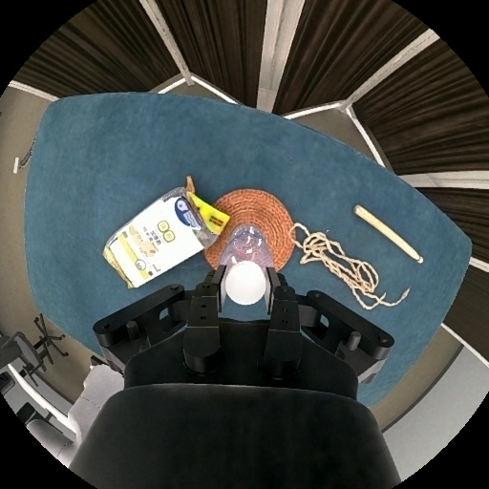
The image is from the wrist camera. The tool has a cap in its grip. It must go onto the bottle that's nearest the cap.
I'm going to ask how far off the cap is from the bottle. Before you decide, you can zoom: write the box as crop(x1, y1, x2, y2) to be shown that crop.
crop(190, 220, 290, 320)
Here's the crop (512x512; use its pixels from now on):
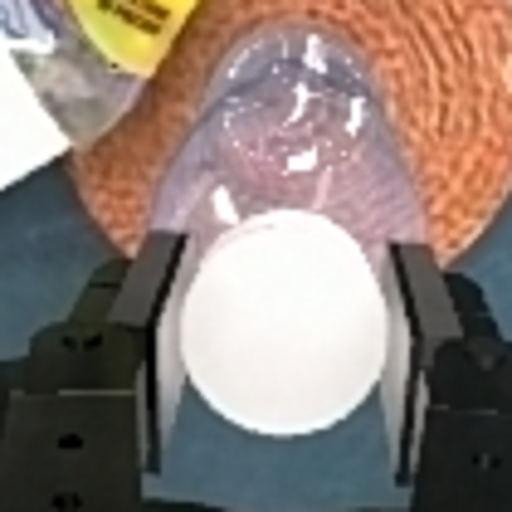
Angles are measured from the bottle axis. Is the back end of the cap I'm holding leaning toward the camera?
Yes.
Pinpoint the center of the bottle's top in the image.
(284, 297)
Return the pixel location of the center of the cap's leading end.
(285, 326)
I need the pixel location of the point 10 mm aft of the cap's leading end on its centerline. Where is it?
(284, 333)
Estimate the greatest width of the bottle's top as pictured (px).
184
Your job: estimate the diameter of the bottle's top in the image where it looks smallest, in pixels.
167
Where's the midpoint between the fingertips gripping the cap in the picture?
(285, 310)
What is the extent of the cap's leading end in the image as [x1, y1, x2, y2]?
[184, 226, 385, 424]
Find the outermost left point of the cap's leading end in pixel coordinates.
(184, 322)
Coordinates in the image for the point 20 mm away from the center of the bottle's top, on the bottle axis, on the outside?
(282, 350)
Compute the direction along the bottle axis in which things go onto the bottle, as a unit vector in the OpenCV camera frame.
[0.02, -0.23, 0.97]
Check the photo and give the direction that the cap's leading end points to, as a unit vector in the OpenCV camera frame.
[0.01, 0.10, 1.00]
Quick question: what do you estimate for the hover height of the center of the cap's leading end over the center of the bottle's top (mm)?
11.5
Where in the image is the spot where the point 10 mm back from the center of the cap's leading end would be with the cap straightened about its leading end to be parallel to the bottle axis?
(284, 354)
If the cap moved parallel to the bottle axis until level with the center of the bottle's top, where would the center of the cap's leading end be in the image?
(286, 297)
